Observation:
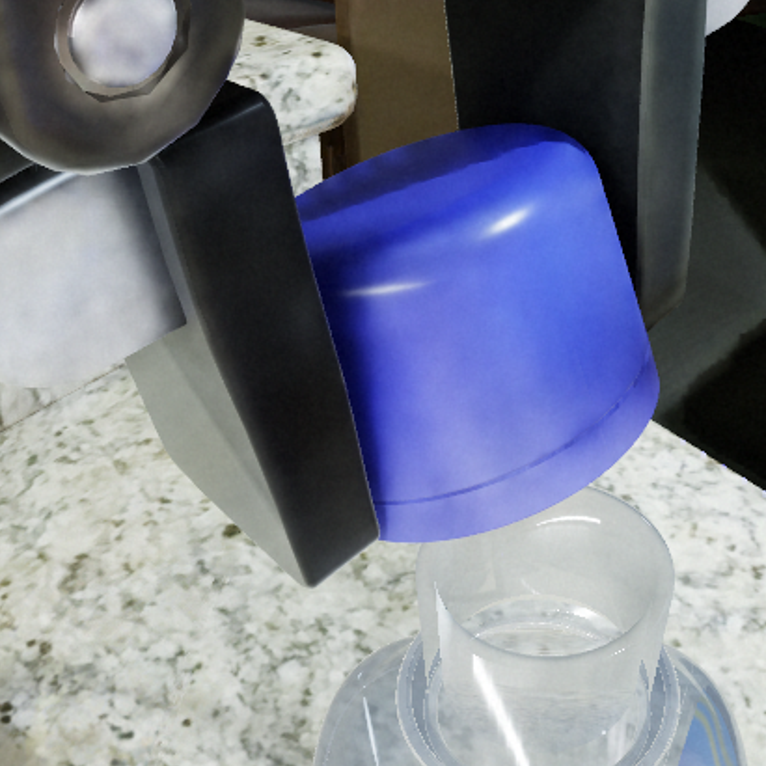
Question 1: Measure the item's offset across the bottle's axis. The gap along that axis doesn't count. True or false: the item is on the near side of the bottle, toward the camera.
False

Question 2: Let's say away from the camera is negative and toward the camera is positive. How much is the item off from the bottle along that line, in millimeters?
-1 mm

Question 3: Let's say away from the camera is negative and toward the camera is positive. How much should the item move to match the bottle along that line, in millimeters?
+1 mm

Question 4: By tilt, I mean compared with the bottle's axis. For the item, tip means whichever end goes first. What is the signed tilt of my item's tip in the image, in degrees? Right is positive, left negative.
19°

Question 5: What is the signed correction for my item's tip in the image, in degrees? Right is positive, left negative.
-19°

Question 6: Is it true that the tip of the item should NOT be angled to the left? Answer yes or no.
no

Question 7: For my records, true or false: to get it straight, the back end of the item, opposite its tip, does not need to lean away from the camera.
True

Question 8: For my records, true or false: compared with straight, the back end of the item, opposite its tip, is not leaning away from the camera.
False

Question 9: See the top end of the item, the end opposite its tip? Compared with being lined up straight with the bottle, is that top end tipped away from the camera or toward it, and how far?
Away from the camera, 7 degrees.

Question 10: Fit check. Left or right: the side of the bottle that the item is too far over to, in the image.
Left

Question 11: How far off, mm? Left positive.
6 mm

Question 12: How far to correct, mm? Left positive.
-6 mm
